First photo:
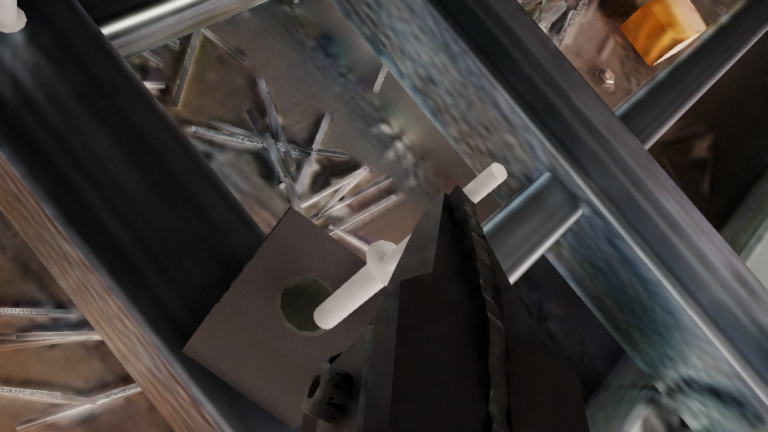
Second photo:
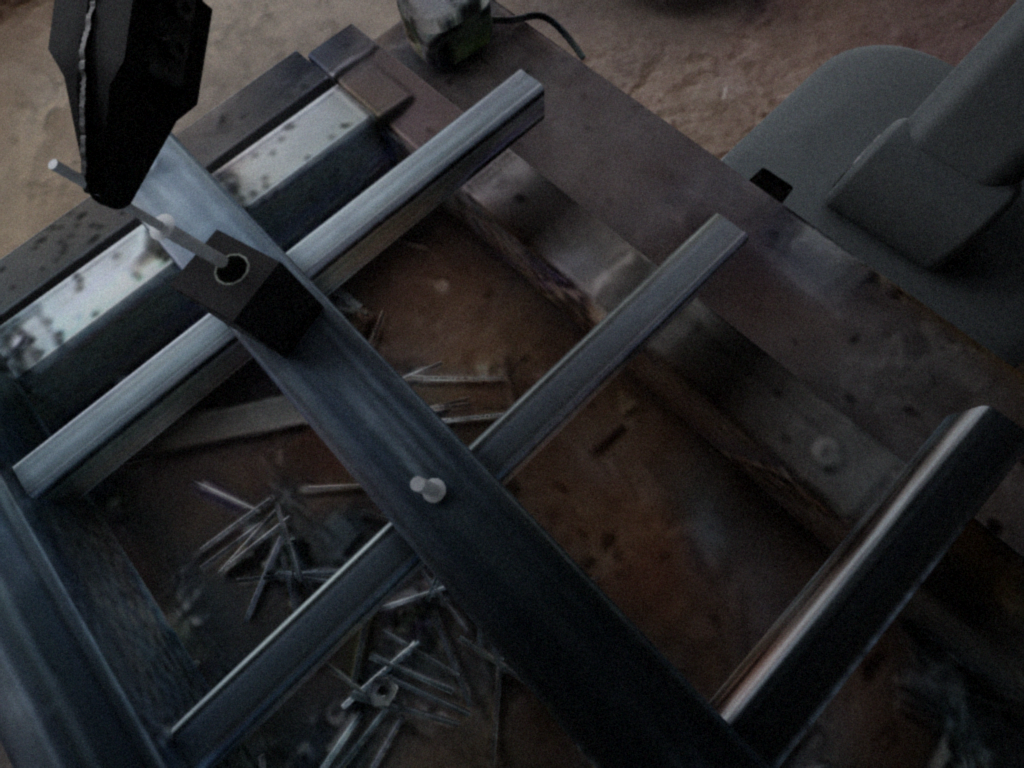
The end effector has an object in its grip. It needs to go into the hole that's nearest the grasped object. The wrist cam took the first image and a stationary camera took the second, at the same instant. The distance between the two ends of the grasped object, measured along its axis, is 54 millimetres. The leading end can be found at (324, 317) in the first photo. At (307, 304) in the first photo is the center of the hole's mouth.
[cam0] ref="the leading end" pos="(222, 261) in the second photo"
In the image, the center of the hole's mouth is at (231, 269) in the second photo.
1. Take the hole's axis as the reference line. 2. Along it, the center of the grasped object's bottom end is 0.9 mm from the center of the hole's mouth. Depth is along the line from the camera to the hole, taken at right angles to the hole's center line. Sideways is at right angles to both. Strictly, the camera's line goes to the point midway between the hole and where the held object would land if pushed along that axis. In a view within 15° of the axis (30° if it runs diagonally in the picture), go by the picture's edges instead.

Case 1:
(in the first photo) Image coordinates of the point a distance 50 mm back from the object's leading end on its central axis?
(481, 185)
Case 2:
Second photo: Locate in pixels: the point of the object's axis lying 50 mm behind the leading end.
(70, 174)
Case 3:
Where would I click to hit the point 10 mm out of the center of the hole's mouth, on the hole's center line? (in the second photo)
(212, 253)
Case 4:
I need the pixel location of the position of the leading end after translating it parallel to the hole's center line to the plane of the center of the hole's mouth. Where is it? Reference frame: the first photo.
(323, 319)
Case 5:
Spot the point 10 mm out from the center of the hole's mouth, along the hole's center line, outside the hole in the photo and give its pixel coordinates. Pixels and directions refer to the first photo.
(325, 287)
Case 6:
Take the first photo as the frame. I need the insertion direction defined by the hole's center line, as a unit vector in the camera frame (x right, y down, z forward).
[-0.42, 0.41, 0.81]
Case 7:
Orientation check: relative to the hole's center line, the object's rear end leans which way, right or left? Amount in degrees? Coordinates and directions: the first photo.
right, 6°
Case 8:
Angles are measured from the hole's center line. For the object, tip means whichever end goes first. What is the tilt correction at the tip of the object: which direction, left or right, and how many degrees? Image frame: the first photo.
Right, 6°
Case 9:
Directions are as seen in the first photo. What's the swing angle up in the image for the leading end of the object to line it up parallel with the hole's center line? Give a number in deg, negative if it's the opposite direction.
7
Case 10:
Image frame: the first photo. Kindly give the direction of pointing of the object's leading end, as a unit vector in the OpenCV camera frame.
[-0.51, 0.48, 0.71]
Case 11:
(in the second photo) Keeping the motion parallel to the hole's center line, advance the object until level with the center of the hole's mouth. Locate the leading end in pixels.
(224, 263)
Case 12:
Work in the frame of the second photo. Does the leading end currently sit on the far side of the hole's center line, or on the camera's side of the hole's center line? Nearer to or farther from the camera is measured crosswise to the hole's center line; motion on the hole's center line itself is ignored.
far side
